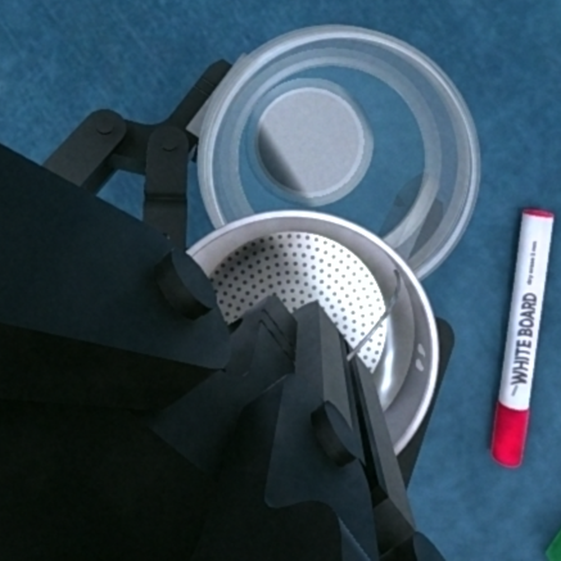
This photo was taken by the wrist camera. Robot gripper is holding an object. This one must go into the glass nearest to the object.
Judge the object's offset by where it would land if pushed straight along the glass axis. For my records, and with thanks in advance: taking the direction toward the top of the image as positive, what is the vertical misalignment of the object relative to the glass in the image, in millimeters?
-29.9 mm
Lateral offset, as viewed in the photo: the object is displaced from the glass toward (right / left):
Left
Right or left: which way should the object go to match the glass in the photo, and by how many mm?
Right, 11.7 mm
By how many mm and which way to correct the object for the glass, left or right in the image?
11.7 mm right
